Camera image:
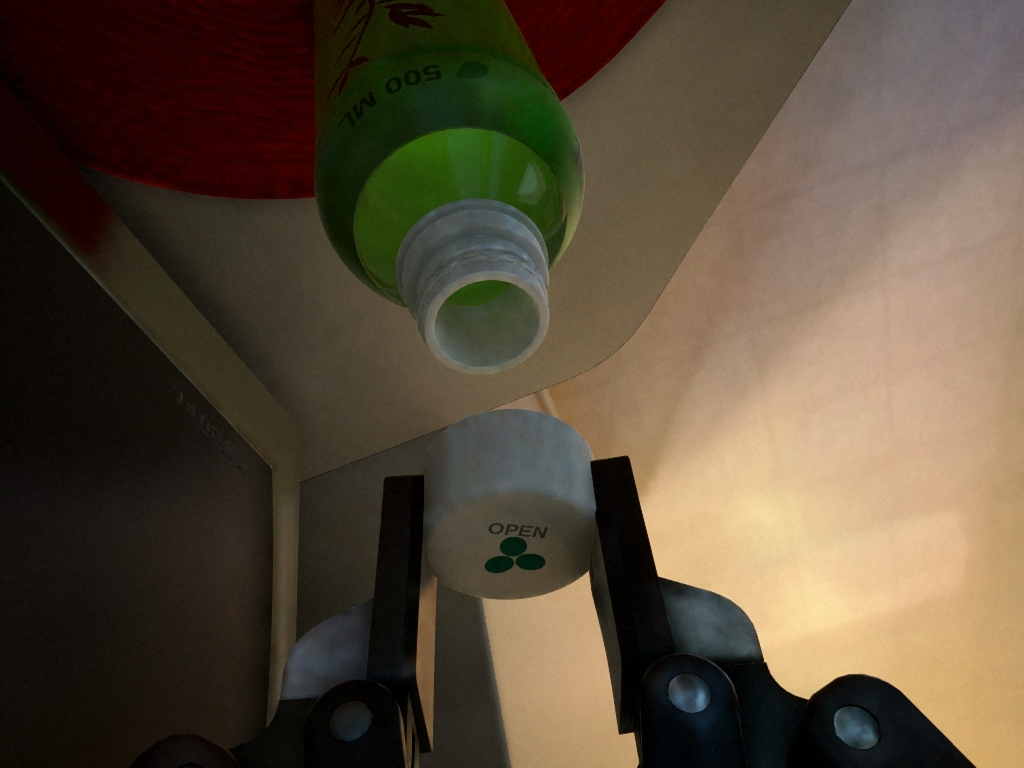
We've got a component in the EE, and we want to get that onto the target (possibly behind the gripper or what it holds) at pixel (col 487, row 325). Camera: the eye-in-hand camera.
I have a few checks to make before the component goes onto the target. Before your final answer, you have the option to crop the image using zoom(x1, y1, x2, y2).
zoom(320, 130, 800, 610)
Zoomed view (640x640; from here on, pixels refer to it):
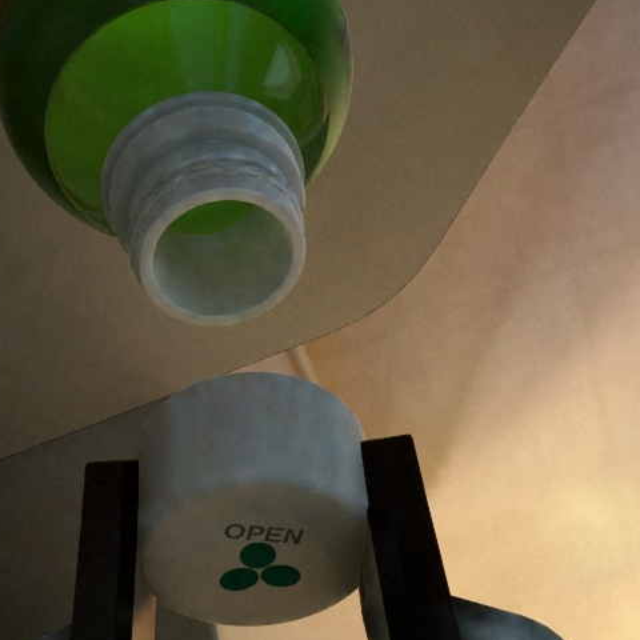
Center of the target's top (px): (222, 260)
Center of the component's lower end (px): (249, 450)
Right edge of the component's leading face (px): (364, 432)
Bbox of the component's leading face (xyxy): [133, 366, 364, 524]
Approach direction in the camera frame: [-0.17, -0.63, 0.75]
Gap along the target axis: 31 mm
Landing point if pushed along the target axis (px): (215, 303)
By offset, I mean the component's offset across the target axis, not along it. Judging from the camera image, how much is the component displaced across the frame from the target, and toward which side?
3 mm toward the left
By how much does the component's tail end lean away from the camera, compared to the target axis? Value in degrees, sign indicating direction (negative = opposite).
1
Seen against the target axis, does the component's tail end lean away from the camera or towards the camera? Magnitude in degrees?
1° away
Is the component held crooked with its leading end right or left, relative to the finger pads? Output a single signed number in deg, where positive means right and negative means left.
0
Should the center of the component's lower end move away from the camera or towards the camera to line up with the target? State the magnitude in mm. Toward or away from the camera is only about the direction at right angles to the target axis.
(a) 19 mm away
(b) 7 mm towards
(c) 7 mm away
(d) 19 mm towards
b
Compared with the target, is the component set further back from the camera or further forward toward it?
Further back
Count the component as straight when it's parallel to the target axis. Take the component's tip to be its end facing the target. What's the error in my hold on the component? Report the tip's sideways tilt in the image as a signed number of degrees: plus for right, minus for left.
7°
